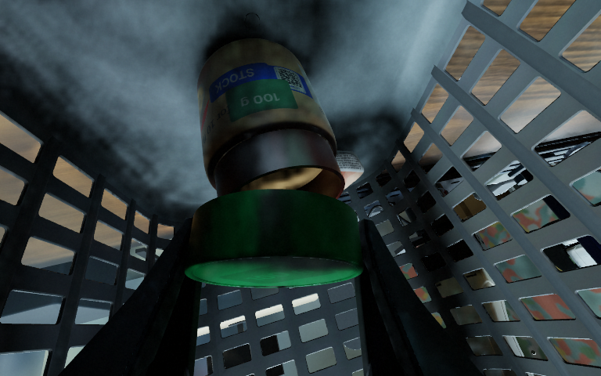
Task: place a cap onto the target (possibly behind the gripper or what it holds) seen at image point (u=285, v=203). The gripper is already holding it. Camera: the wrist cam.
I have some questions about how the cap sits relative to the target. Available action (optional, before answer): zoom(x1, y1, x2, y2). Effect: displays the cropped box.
zoom(100, 46, 430, 376)
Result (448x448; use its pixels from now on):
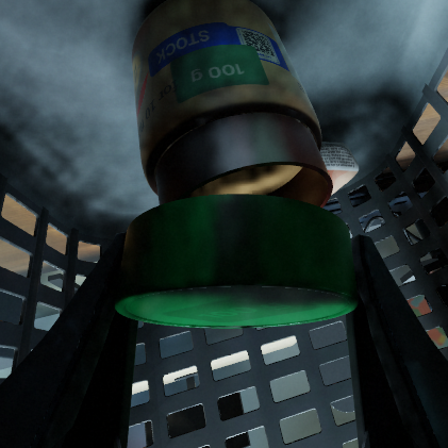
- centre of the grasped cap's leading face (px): [241, 244]
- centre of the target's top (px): [251, 213]
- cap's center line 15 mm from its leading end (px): [240, 293]
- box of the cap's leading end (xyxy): [127, 193, 349, 274]
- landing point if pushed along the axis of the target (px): [233, 212]
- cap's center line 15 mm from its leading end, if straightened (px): [252, 291]
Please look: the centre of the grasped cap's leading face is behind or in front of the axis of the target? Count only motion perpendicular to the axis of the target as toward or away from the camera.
in front
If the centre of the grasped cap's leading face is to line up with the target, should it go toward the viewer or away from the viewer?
away
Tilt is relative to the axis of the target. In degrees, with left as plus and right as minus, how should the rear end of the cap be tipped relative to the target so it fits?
-14°
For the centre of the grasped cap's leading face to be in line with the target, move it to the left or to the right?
right
